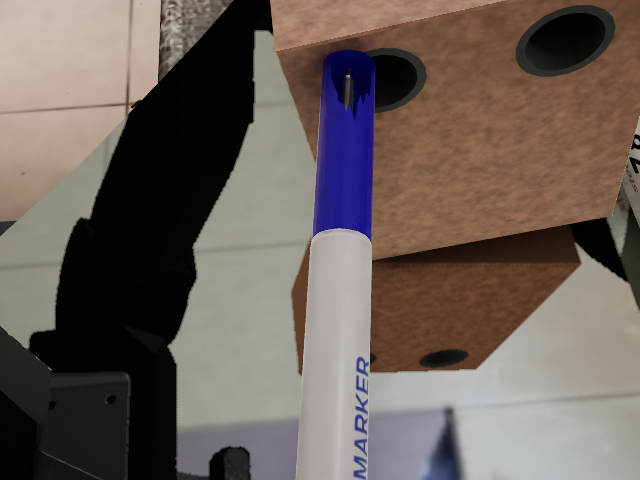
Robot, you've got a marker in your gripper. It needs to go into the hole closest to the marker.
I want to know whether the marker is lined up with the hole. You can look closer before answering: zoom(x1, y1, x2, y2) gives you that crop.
zoom(200, 0, 520, 320)
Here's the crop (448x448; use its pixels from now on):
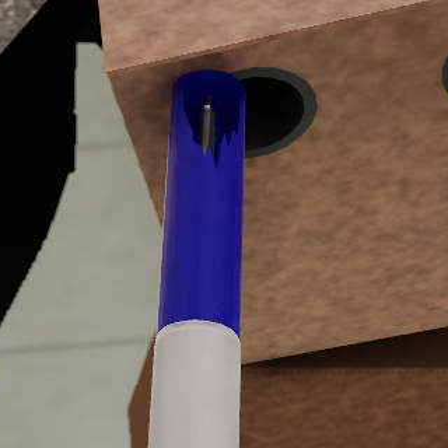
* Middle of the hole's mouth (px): (250, 115)

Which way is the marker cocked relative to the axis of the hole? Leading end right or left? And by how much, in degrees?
9 deg right

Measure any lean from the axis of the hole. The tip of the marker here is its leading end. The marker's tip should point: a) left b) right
a

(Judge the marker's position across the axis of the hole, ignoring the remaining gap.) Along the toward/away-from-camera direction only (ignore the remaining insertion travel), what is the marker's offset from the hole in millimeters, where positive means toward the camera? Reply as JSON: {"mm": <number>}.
{"mm": 7.3}

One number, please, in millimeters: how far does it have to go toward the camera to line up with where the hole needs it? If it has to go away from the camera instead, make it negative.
-7.3 mm

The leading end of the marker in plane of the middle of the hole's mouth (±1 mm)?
Yes
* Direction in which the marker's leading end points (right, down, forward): [0.05, -0.88, 0.47]
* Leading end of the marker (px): (208, 92)
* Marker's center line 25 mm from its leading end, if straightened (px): (233, 241)

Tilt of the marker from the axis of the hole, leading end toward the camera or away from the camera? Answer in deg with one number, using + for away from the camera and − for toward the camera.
-1
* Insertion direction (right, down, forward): [-0.10, -0.86, 0.50]
